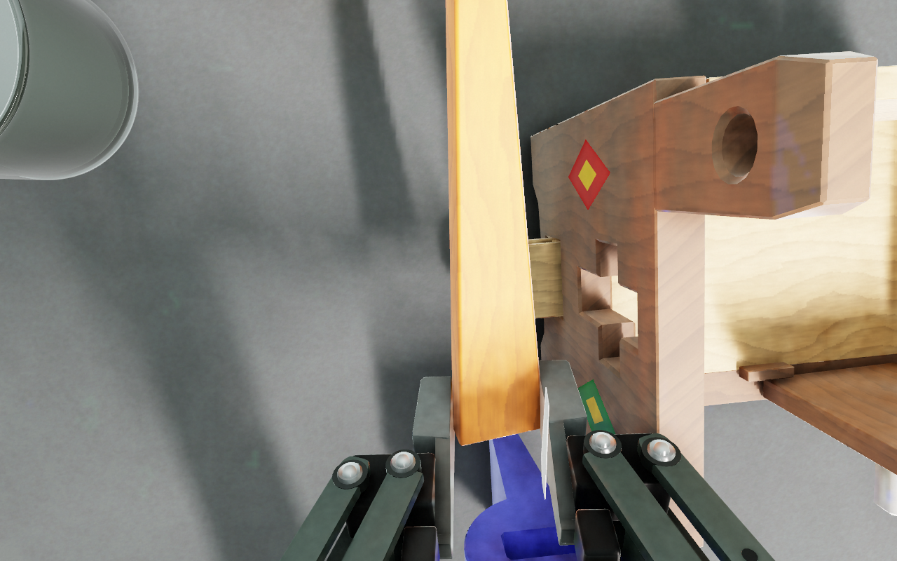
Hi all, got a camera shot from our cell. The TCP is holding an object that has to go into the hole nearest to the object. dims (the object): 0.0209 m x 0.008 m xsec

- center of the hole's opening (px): (549, 541)
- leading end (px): (498, 429)
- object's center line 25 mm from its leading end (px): (493, 336)
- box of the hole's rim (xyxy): [499, 523, 601, 560]
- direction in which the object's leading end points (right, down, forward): [0.08, 0.93, 0.37]
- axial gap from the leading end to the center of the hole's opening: 33.0 mm
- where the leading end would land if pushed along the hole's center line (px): (504, 552)
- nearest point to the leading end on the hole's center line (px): (545, 420)

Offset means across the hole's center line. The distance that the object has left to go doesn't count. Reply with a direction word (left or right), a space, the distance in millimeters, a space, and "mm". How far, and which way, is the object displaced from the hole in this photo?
left 11.4 mm

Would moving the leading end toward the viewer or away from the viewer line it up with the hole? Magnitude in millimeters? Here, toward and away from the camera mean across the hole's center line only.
4.9 mm away

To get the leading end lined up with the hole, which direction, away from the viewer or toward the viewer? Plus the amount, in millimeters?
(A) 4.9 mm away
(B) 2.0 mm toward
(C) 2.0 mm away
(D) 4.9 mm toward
A

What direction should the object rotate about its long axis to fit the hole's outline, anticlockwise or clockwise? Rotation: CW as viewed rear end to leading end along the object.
clockwise

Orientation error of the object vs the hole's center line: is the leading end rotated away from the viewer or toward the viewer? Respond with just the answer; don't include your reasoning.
away

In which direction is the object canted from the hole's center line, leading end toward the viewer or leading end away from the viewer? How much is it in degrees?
12° away

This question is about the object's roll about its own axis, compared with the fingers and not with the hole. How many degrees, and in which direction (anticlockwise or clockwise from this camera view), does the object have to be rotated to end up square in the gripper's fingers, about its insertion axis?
15°, clockwise

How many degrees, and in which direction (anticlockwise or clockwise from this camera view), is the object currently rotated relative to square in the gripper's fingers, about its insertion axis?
15°, anticlockwise
